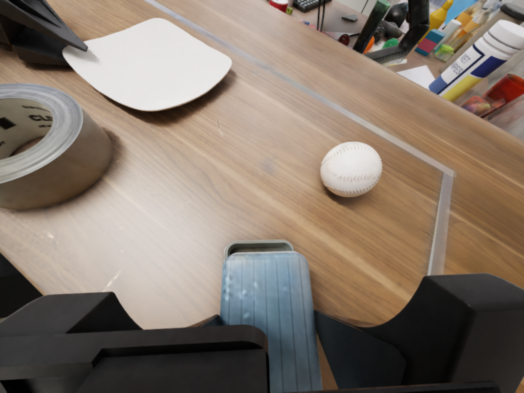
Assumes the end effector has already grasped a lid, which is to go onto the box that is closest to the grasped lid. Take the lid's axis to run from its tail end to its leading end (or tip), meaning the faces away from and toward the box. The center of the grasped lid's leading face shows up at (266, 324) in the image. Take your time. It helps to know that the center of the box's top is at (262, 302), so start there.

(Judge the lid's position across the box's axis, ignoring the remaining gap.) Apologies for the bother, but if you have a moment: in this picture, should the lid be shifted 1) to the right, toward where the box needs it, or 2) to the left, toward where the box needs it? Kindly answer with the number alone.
2
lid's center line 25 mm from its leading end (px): (267, 336)
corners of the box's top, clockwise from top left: (226, 242), (292, 240), (308, 377), (220, 390)
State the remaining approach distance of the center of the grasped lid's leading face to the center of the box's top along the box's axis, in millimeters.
Hard to tell when looking along the axis: roughly 0 to 15 mm. A side view would settle it.
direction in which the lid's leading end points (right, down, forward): [0.00, 0.35, 0.94]
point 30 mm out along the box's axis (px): (268, 308)
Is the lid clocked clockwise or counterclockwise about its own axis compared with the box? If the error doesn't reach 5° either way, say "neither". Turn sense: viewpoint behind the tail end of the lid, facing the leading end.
neither
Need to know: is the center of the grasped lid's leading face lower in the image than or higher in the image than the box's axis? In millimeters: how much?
lower, 14.6 mm
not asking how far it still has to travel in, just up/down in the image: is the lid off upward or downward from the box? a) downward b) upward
a
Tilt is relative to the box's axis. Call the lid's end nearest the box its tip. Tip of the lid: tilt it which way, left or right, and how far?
8.6° to the left
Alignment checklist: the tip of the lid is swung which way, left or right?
right
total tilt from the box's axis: 9.4°
